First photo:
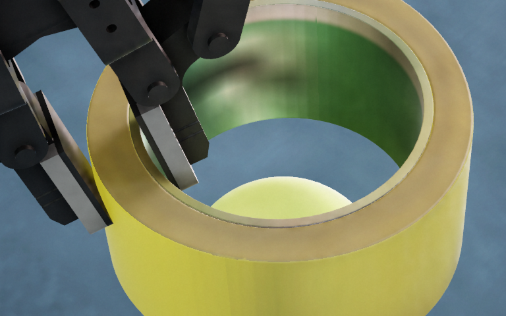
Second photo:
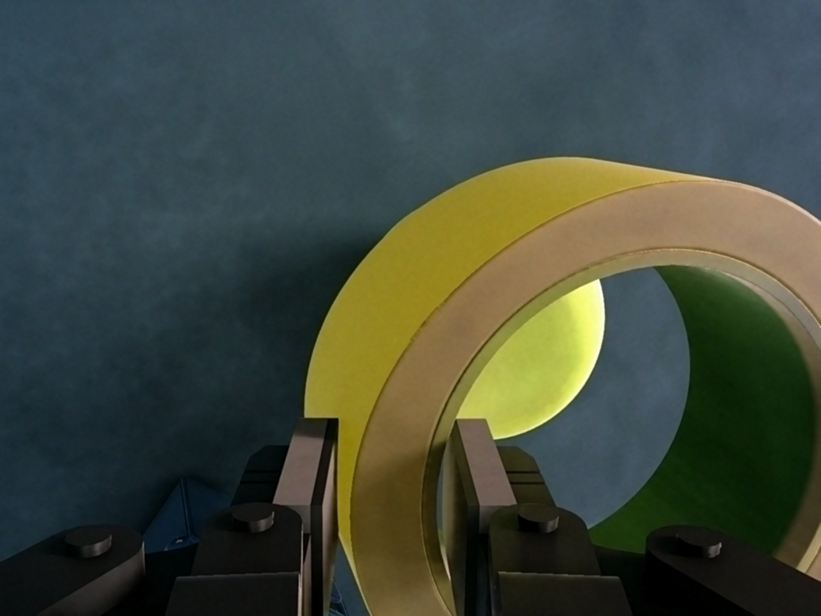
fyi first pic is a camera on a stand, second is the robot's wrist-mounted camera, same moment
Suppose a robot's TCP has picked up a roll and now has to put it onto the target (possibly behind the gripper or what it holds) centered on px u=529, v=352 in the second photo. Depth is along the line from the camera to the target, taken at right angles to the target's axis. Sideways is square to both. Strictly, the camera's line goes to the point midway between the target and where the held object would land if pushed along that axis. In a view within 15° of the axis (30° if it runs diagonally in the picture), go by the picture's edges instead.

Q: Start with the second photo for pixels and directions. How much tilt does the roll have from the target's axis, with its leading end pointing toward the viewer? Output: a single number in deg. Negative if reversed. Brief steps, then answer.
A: If it were straight, the roll would be seen about 32° from end-on
It's seen about 29° from end-on
Its tail end leans 32 - 29 = 3° toward the viewer, so its leading end points away from the viewer
So: -3
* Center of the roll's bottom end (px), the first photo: [286, 215]
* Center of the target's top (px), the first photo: [284, 219]
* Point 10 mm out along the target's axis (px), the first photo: [285, 199]
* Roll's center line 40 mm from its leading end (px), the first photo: [281, 126]
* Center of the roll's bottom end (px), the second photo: [538, 390]
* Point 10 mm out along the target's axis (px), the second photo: [547, 365]
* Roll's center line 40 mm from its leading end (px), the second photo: [623, 459]
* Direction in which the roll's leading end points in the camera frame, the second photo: [-0.25, -0.23, 0.94]
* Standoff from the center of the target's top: 9.9 mm
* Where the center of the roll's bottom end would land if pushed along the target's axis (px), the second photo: [520, 375]
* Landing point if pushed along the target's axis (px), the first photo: [285, 235]
